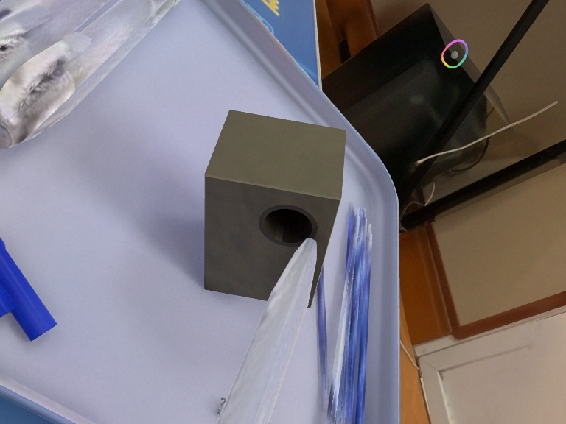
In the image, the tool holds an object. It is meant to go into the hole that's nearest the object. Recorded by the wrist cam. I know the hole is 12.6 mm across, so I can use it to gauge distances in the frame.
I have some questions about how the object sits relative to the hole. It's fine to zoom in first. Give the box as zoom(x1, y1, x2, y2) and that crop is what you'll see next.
zoom(220, 170, 400, 350)
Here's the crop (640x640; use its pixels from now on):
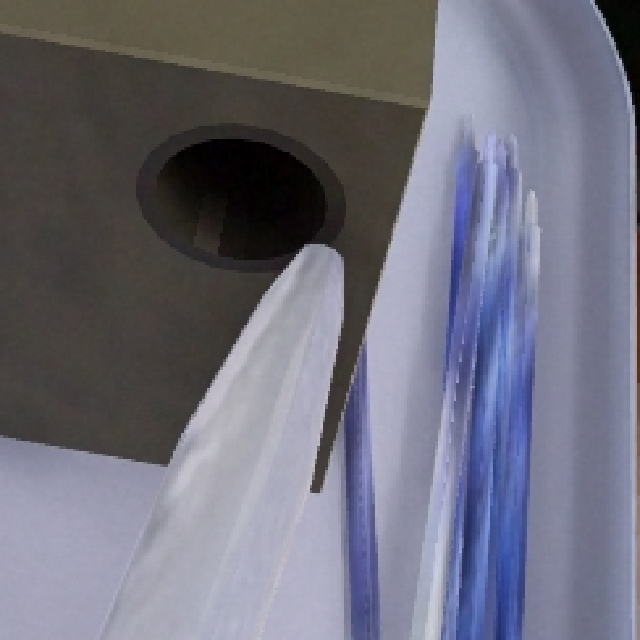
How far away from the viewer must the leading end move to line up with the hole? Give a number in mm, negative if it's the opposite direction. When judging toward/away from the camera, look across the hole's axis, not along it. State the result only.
-3.9
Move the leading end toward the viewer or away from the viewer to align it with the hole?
Toward
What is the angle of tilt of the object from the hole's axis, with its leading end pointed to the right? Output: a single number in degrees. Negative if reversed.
+11
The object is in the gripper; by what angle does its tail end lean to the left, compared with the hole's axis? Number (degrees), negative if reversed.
+11
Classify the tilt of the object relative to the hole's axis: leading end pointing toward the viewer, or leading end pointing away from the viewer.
Toward
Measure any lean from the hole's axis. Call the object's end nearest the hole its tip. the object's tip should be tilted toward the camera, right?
no
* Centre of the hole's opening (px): [240, 201]
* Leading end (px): [322, 257]
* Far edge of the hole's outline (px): [233, 259]
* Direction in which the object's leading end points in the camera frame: [0.32, -0.73, 0.60]
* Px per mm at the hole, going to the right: 13.8
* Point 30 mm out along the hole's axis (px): [178, 555]
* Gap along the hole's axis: 0.7 mm
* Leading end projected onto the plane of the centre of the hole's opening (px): [323, 250]
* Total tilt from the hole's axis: 13 deg
